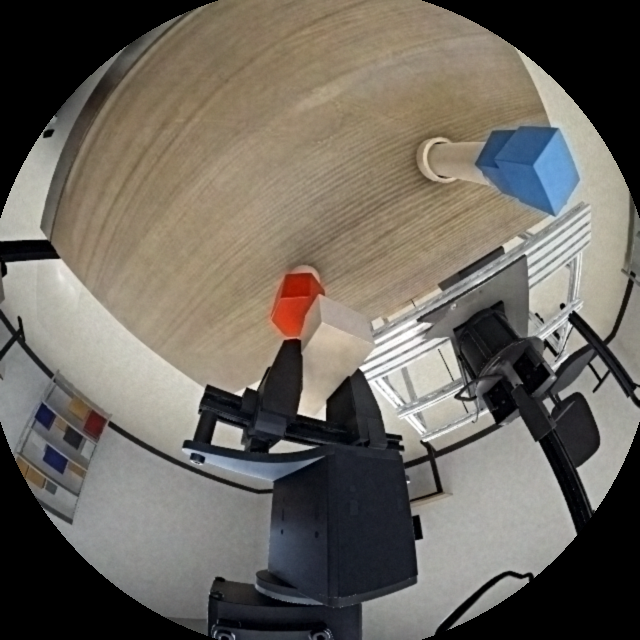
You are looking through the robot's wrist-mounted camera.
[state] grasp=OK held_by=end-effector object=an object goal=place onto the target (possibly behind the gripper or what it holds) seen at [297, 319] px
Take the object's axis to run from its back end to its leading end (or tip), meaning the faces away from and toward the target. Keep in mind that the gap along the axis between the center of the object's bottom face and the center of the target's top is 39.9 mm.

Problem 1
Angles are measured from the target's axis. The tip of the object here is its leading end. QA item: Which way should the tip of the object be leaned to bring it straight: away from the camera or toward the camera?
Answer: The tip should be leaned 5° toward the camera.

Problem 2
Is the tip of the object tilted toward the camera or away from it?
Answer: away

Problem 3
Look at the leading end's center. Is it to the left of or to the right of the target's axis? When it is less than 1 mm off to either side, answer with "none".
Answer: Right

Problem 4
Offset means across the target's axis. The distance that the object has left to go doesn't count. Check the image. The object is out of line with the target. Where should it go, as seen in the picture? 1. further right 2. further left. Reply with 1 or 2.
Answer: 2

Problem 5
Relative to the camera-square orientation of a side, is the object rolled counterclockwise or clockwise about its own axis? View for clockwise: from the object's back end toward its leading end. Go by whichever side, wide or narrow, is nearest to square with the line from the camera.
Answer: Clockwise

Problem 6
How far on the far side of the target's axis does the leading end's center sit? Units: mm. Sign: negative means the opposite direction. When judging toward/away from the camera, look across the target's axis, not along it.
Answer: -11.2

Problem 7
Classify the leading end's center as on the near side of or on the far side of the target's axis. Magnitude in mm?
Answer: Near side, 11.2 mm
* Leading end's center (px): (315, 345)
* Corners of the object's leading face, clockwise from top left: (318, 292), (364, 314), (312, 383), (273, 369)
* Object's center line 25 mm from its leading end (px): (316, 374)
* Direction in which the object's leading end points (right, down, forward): [-0.05, -0.54, 0.84]
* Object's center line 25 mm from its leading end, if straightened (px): (315, 377)
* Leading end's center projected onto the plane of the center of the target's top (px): (314, 307)
